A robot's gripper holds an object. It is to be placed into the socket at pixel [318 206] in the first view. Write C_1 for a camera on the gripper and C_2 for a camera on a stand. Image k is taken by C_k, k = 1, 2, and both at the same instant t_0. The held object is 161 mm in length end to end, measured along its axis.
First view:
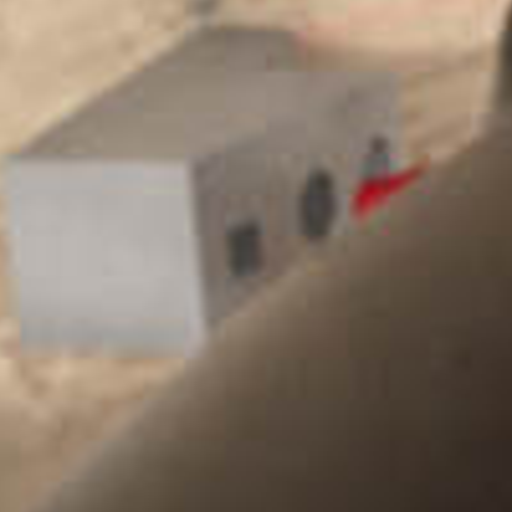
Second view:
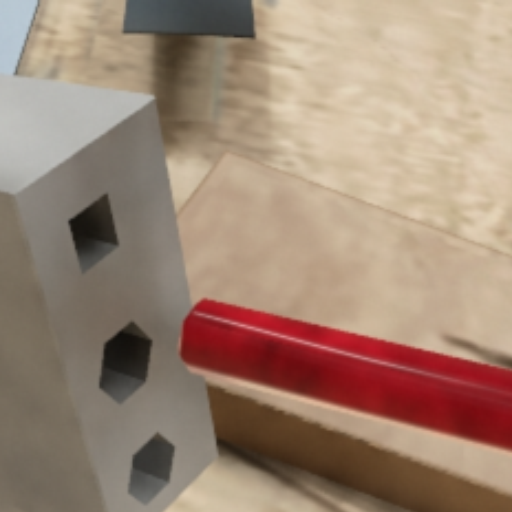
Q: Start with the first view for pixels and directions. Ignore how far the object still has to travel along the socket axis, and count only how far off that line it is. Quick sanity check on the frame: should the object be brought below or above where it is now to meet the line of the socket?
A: Above
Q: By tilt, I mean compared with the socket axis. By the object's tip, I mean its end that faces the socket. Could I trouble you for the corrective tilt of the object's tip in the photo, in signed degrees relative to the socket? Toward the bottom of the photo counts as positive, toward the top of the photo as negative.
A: -14°
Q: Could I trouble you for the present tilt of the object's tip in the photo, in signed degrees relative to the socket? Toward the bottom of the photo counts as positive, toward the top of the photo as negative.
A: +14°
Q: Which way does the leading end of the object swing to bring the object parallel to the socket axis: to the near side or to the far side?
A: Far side
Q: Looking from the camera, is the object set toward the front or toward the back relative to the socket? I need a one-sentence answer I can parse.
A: It is set toward the front.
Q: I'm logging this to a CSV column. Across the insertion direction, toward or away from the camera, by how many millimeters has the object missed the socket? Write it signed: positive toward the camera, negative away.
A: 7.6
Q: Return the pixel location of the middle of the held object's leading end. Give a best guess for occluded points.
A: (364, 214)
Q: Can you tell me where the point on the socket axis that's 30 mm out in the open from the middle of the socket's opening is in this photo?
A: (496, 207)
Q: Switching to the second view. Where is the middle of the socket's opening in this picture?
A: (126, 363)
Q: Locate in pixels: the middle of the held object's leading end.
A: (190, 334)
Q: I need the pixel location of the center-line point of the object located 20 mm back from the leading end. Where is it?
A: (336, 371)
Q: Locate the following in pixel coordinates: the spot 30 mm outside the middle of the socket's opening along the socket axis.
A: (306, 423)
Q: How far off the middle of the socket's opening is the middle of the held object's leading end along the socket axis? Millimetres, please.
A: 12.0 mm
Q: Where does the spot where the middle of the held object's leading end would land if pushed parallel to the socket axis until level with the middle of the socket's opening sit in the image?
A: (120, 313)
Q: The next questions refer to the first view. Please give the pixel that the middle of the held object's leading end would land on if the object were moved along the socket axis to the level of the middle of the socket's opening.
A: (291, 213)
